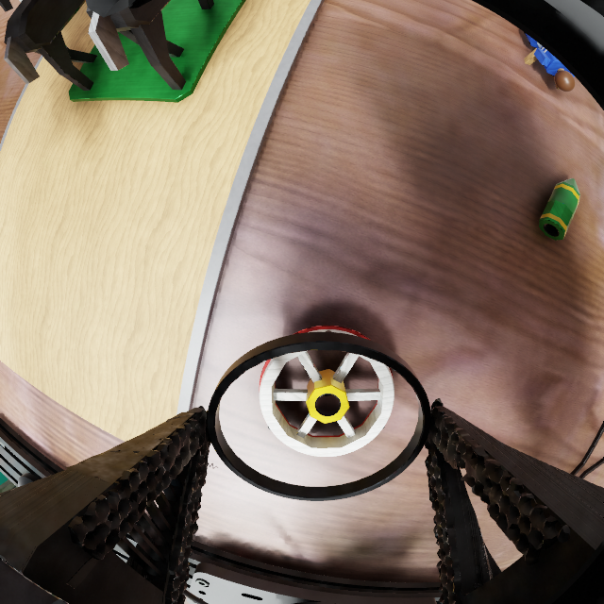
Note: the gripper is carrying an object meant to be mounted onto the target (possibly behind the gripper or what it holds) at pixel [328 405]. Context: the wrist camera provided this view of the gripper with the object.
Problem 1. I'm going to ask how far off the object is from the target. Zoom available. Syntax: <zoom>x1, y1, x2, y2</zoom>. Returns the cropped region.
<zoom>140, 284, 460, 604</zoom>
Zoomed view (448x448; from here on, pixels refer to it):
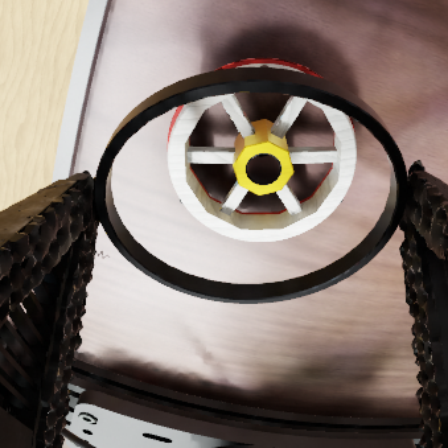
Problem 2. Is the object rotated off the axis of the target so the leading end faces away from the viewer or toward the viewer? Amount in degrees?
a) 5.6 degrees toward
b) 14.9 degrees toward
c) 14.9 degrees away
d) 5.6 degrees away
b
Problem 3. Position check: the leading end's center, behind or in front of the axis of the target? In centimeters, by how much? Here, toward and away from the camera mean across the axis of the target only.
in front, 0.99 cm
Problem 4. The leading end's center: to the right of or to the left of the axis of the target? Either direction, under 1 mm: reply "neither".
left
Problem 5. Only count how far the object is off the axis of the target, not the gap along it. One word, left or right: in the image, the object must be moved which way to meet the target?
right
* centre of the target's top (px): x=263, y=169
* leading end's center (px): x=251, y=202
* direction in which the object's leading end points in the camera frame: [0.03, -0.34, 0.94]
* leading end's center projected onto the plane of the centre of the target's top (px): x=250, y=143
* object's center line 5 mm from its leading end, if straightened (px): x=251, y=213
